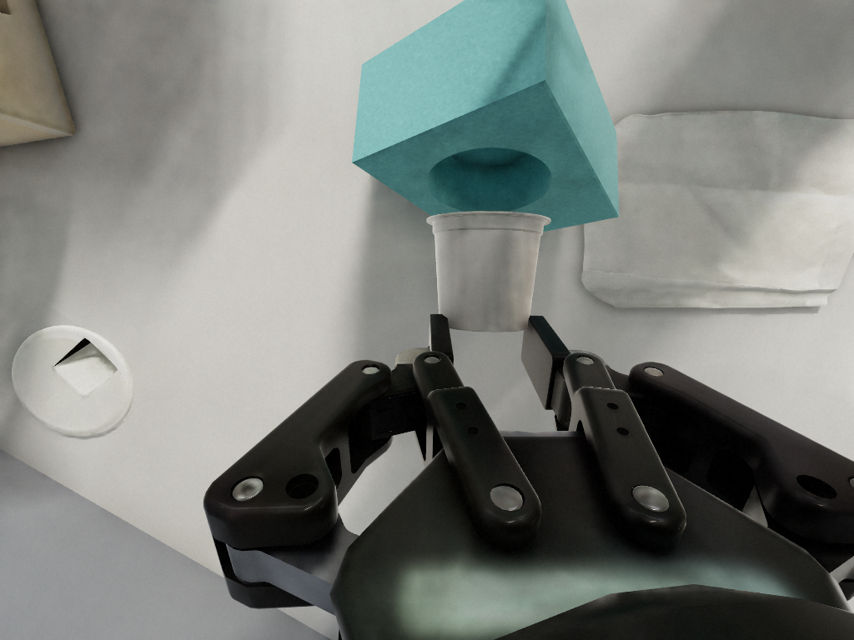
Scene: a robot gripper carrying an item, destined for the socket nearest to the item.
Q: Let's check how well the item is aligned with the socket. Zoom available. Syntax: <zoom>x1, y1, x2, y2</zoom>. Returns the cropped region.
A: <zoom>290, 80, 620, 410</zoom>
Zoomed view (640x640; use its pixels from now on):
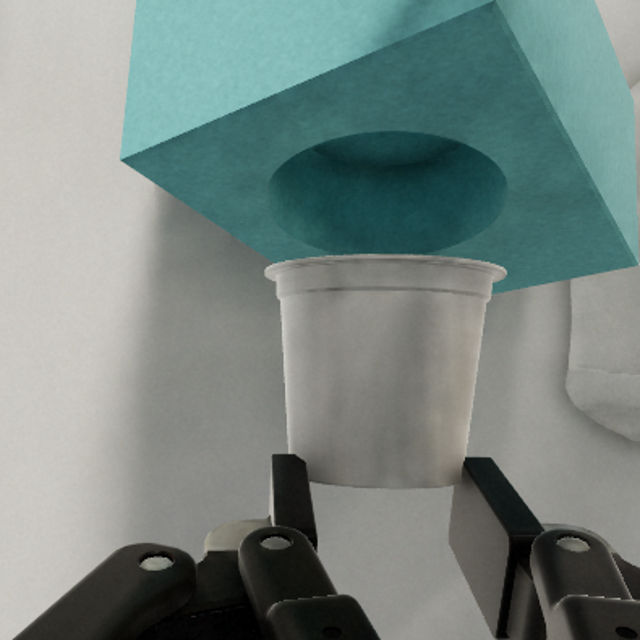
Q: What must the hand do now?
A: Tilt the item's tail end 17.2 deg toward the camera, pivoting on its leading end. Move the item 6.8 mm away from the camera. Then guide it straight in.
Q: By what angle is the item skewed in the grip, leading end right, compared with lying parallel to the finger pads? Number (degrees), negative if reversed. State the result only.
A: 0.6
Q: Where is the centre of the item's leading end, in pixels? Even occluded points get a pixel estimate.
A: (382, 273)
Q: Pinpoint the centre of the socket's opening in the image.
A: (383, 204)
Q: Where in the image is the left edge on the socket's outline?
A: (265, 205)
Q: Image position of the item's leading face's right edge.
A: (505, 273)
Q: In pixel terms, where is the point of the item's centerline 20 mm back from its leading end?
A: (379, 367)
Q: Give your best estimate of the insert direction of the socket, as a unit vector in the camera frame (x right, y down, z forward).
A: [0.06, -0.98, 0.18]
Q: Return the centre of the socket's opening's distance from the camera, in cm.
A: 18.6 cm
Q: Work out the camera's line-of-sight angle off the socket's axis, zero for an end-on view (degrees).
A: 60.4
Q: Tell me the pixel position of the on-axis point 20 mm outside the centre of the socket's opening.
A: (380, 286)
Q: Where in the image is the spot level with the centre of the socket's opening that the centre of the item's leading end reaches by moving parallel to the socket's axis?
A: (385, 187)
